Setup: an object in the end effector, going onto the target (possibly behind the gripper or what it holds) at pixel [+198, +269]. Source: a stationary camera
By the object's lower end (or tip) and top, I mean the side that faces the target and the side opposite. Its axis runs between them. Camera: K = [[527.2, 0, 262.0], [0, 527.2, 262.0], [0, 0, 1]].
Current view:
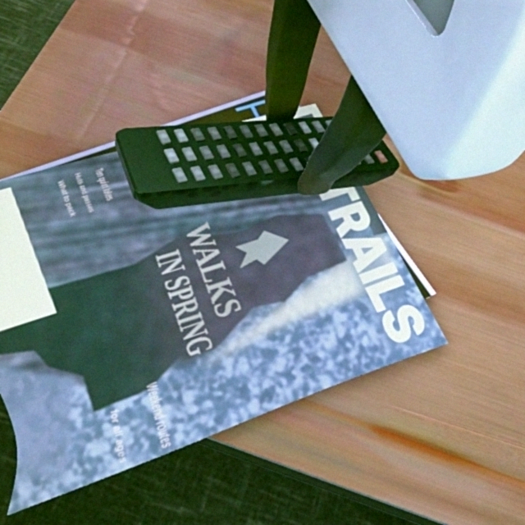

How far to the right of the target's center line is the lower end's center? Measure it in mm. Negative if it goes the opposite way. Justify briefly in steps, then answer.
Lower end at [263, 170], target at [198, 269]
Gap along the axis ≈ 71.9 mm
Pushed straight on, it lands at [252, 224]
Its miss has a component of 48.2 px right
Scale that way ≈ 1.45 px/mm
Offset = 48.2 / 1.45 = 33.2 mm
So: +33.2
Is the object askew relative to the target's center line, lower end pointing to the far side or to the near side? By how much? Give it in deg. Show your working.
Lower end at [263, 170]
10 mm back along its center line: [268, 158]
If it were straight, that would be at [265, 160]
The difference has a component of 2.9 px to the far side
At about 1.5 px/mm, that's 2.9 / 1.5 = 1.9 mm
Its top leans asin(1.9 / 10) = 11° that way, so its lower end points to the near side
So: near side, 11 degrees
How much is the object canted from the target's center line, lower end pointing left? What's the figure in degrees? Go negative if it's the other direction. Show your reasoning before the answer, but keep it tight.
Lower end at [263, 170]
10 mm back along its center line: [268, 158]
If it were straight, that would be at [265, 160]
The difference has a component of 2.7 px right
At about 1.76 px/mm, that's 2.7 / 1.76 = 1.5 mm
Its top leans asin(1.5 / 10) = 9° that way, so its lower end points left
So: +9
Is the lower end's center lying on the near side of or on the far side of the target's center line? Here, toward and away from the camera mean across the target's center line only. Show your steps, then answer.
Lower end at [263, 170], target at [198, 269]
Gap along the axis ≈ 71.9 mm
Pushed straight on, it lands at [252, 224]
Its miss has a component of 51.1 px to the far side
Scale that way ≈ 1.32 px/mm
Offset = 51.1 / 1.32 = 38.7 mm
So: far side
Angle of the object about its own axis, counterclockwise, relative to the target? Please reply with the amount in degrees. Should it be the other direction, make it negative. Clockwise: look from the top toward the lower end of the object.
-2
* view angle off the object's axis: 45 degrees
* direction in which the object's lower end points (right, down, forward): [-0.28, 0.52, 0.81]
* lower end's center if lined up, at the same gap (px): [198, 222]
